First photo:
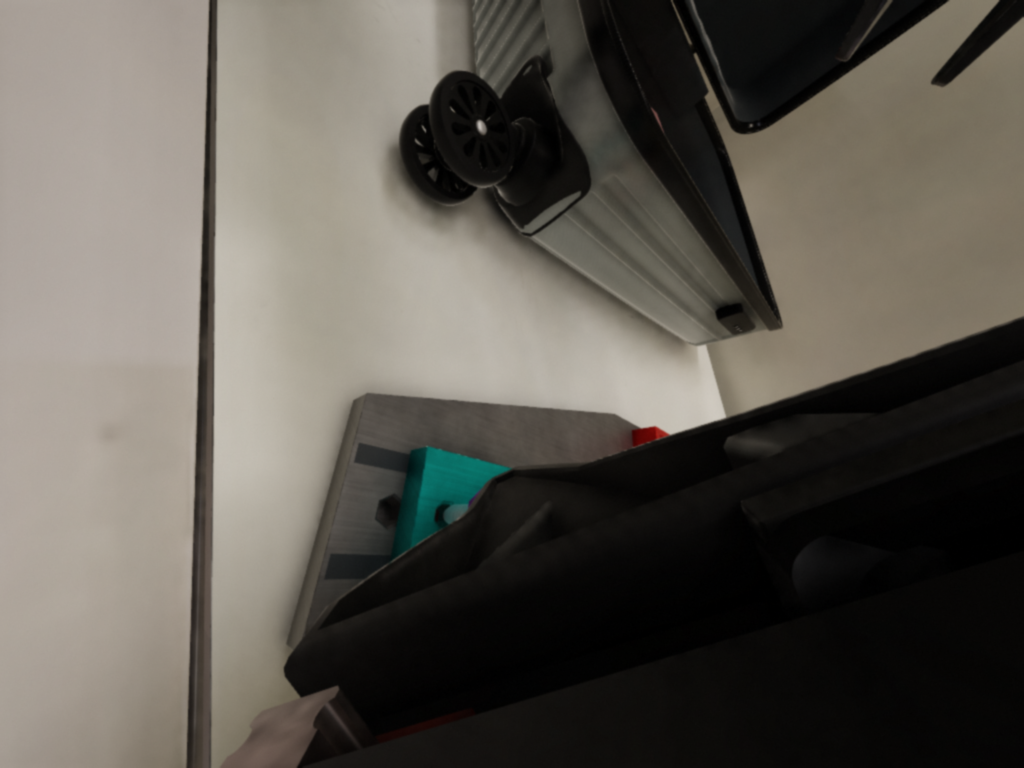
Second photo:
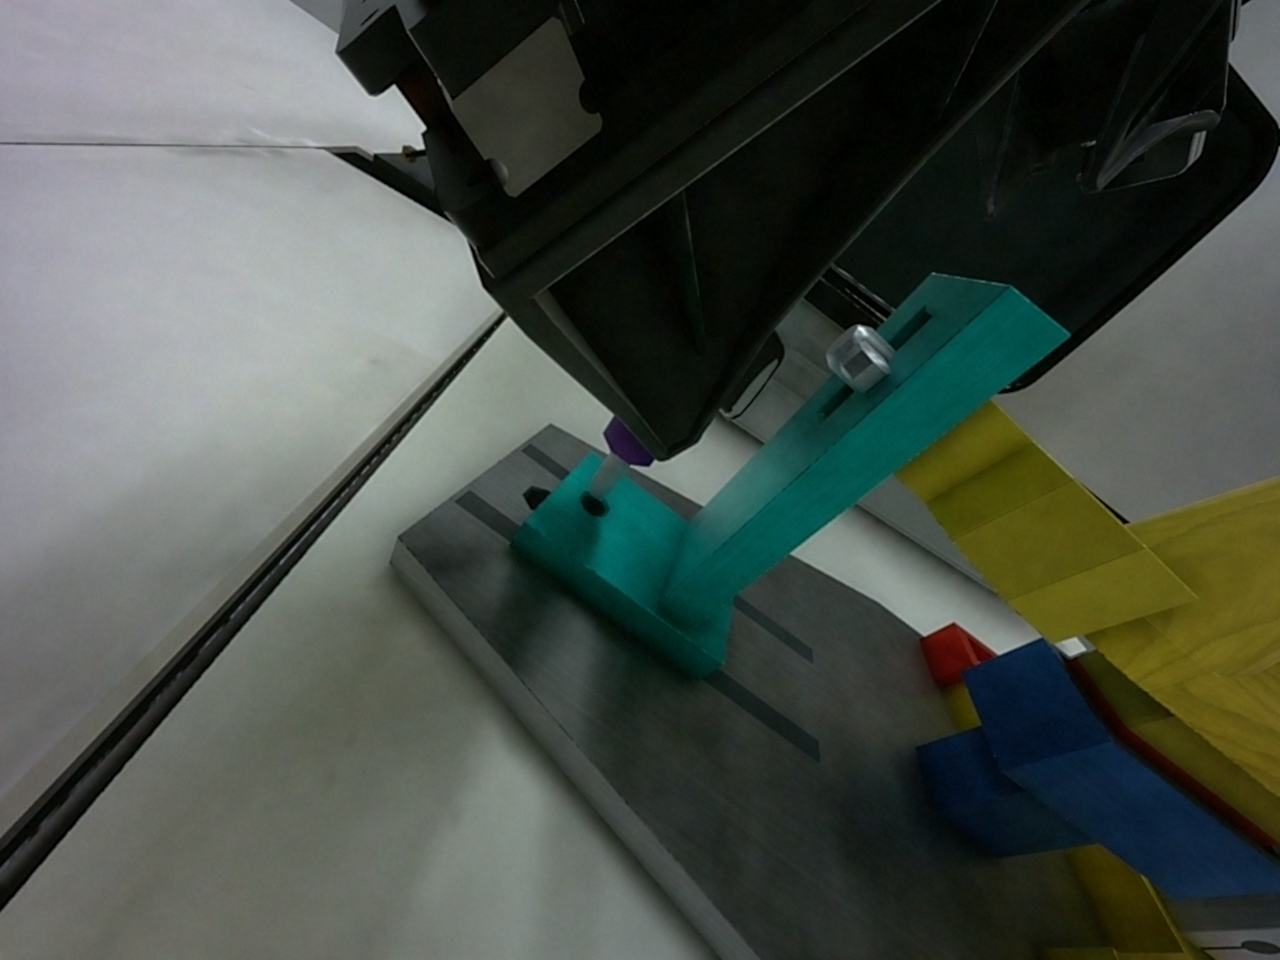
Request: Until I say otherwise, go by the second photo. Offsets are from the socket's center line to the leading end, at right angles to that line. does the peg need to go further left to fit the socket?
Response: no
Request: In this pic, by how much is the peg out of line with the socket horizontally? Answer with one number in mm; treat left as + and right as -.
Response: +2 mm
